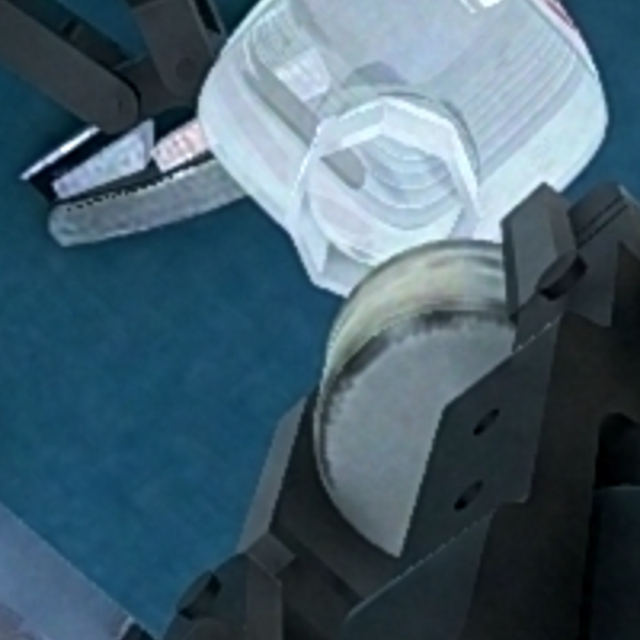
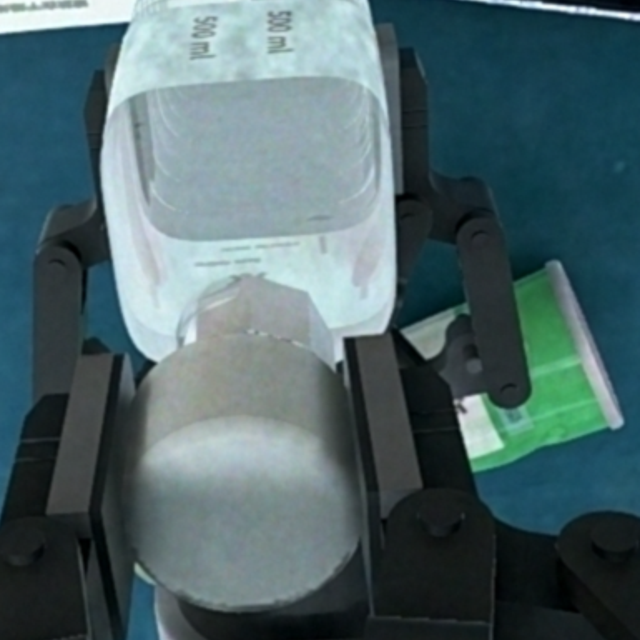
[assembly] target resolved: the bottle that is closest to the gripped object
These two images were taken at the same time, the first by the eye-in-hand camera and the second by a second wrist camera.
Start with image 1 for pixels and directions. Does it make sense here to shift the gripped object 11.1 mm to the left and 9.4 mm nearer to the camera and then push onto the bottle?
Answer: Yes. It's already straight, so go ahead.
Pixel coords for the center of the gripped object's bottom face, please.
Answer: (462, 367)
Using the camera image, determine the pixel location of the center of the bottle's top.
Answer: (381, 218)
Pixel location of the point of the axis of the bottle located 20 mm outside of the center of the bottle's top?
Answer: (375, 264)
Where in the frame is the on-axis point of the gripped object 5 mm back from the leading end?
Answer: (462, 384)
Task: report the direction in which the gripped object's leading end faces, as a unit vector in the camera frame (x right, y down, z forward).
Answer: [0.03, -0.33, 0.94]
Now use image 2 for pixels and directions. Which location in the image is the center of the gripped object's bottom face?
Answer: (242, 429)
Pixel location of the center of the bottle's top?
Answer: (257, 398)
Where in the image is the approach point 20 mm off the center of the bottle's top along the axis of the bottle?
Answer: (256, 473)
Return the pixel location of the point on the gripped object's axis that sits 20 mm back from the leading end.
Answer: (241, 520)
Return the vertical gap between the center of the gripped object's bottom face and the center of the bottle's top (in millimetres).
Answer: 28.7 mm
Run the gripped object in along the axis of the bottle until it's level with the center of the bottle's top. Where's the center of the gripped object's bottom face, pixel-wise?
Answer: (245, 323)
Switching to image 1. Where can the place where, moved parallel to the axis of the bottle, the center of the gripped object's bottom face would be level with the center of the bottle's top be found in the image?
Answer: (459, 288)
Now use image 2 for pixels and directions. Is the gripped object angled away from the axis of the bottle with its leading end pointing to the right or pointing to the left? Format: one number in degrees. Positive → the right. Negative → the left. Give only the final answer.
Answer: -1
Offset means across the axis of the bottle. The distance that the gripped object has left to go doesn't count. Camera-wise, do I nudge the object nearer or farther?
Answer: farther
